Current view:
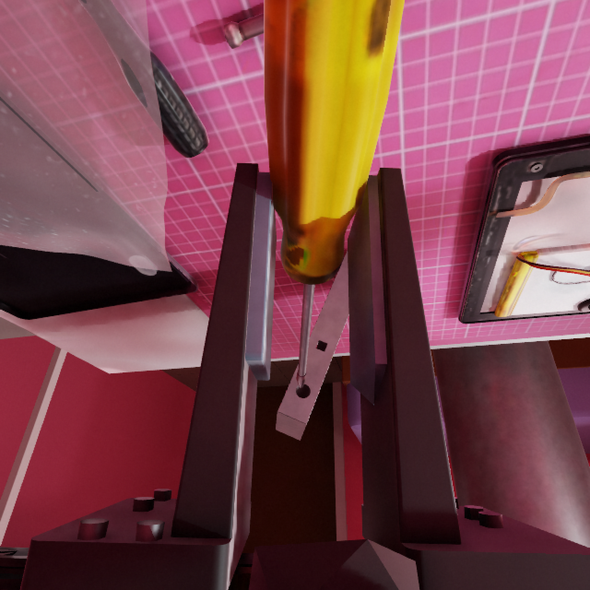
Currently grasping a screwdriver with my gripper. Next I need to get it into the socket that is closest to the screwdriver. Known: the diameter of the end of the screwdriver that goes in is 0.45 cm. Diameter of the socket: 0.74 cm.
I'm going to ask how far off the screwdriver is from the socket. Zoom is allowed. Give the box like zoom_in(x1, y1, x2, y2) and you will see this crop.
zoom_in(260, 350, 360, 450)
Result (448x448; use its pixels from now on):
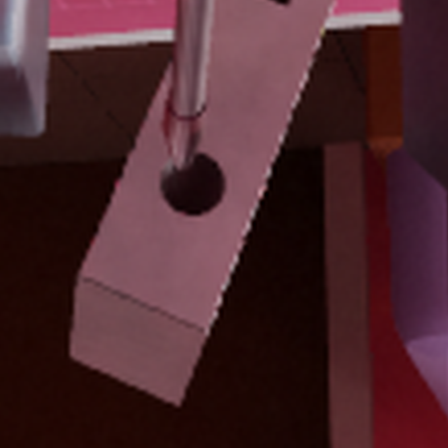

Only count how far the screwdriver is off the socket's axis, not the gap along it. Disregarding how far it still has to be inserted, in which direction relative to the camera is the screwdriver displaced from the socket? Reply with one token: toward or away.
toward

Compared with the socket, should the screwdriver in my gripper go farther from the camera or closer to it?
It should go farther from the camera.
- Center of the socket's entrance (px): [192, 183]
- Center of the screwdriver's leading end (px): [181, 159]
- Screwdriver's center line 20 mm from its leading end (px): [186, 87]
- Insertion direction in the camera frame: [-0.06, 0.51, 0.86]
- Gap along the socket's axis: 15.7 mm
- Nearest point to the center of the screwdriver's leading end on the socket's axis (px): [204, 139]
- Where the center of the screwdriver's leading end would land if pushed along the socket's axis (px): [171, 202]
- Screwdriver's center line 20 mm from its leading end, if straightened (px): [197, 94]
